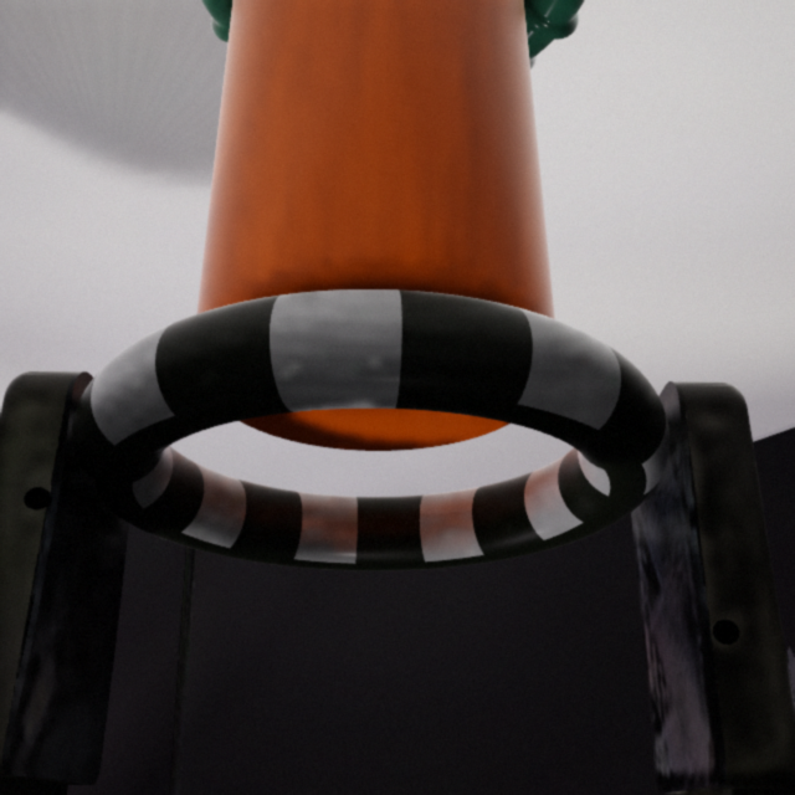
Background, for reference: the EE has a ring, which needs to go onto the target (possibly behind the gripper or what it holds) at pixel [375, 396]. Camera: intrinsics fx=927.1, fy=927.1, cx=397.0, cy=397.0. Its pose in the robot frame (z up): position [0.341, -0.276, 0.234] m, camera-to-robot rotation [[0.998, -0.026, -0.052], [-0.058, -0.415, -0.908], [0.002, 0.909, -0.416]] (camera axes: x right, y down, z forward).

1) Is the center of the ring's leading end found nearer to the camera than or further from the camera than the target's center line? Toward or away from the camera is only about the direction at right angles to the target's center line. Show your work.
Leading end at (372, 420), target at (375, 396)
Gap along the axis ≈ 3.8 mm
Pushed straight on, it lands at (373, 388)
Its miss has a component of 8.1 px nearer to the camera
Scale that way ≈ 3.84 px/mm
Offset = 8.1 / 3.84 = 2.1 mm
Answer: Nearer

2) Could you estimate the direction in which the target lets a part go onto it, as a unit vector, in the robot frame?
[0.00, 0.00, -1.00]

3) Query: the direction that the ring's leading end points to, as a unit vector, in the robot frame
[0.00, 0.00, -1.00]

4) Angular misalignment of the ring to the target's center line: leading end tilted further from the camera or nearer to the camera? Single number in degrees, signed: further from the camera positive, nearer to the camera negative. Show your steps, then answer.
If it were straight, the ring would be seen about 67° from end-on
It's seen about 67° from end-on
Its rear end leans 67 - 67 = 0°
Answer: 0

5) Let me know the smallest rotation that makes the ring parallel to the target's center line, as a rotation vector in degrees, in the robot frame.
[0, 0, 0]

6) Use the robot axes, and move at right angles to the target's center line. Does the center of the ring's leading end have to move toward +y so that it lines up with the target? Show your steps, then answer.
Move to the right ≈ 0.2 mm, along [1.00, -0.08, 0.00]
Move further from the camera ≈ 2.1 mm, along [-0.08, -1.00, 0.00]
y: 0.2 × -0.08 + 2.1 × -1.0 = -2.1 mm
Answer: No

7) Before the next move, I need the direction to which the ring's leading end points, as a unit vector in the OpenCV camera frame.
[-0.01, -0.91, 0.42]

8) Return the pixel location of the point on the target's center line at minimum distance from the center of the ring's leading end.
(375, 428)

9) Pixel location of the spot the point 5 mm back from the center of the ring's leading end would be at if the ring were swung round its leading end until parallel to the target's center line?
(372, 464)

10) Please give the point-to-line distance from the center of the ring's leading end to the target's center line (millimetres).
2.1

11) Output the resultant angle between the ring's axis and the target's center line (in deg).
0
